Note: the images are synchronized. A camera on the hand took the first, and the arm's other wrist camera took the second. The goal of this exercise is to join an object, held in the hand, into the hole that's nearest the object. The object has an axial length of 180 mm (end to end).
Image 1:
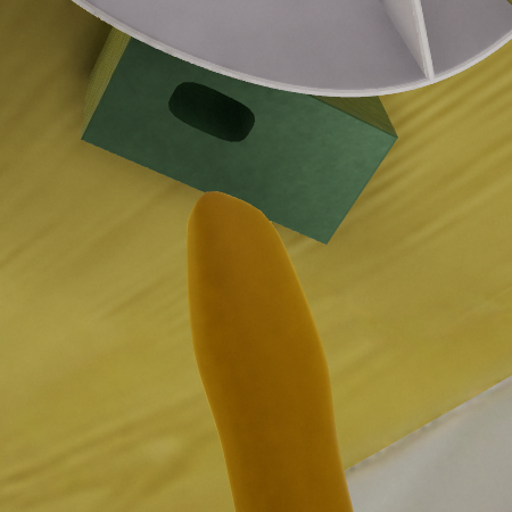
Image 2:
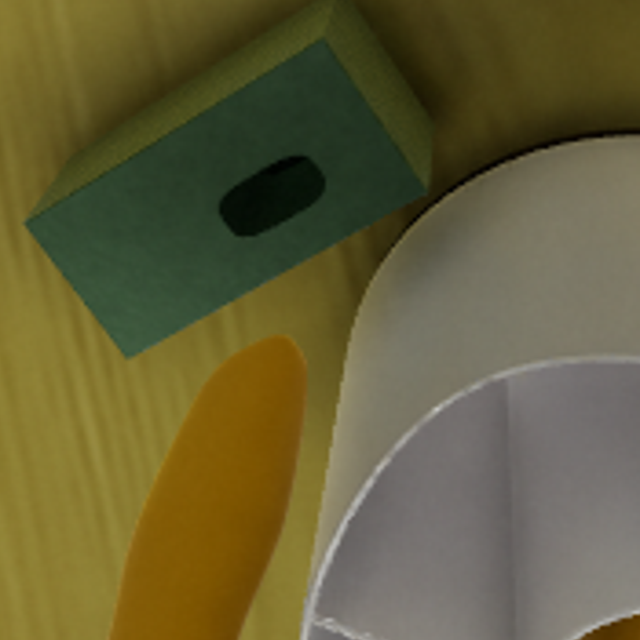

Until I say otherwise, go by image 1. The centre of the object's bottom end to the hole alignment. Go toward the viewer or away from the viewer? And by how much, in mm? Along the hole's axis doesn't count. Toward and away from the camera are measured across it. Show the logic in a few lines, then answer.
Image 1: leading end at [228, 205], hole at [212, 112]
Image 2: leading end at [262, 353], hole at [271, 196]
Let g be the gap along the axis, d the offset away from image 1's camera, and s the offset to the right in image 1
s ≈ 0.6 mm
In image 1 it looks 18.4 mm out along the axis: 0.42 g + 0.91 d = 18.4
In image 2 it looks 6.7 mm across the axis (right is positive): -1.0 d - 0.07 s = 6.7
Solving: g = 58.4 mm, d = -6.7 mm
Answer: 6.7 mm away
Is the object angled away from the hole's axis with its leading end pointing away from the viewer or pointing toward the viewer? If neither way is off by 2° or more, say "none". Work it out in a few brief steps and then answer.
If it were straight, the object would be seen about 30° from end-on
It's seen about 31° from end-on
Its back end leans 31 - 30 = 1° away from the viewer, so its leading end points toward the viewer
Answer: none
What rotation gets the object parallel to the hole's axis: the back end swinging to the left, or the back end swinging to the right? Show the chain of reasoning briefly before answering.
Leading end at [228, 205]
50 mm back along its center line: [263, 366]
If it were straight, that would be at [251, 365]
The difference has a component of 11.9 px to the right
At about 6.41 px/mm, that's 11.9 / 6.41 = 1.9 mm
Its back end leans asin(1.9 / 50) = 2° that way, so its leading end points to the left
Answer: Left
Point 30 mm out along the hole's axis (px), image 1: [219, 168]
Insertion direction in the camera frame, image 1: [-0.09, -0.55, 0.83]
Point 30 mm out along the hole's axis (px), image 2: [250, 260]
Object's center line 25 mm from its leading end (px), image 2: [235, 439]
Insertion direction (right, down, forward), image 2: [0.18, -0.39, 0.90]
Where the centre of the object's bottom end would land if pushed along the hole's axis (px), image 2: [302, 212]
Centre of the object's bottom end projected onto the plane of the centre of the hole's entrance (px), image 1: [211, 87]
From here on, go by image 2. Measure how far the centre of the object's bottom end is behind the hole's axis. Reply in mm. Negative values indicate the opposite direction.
+1.3
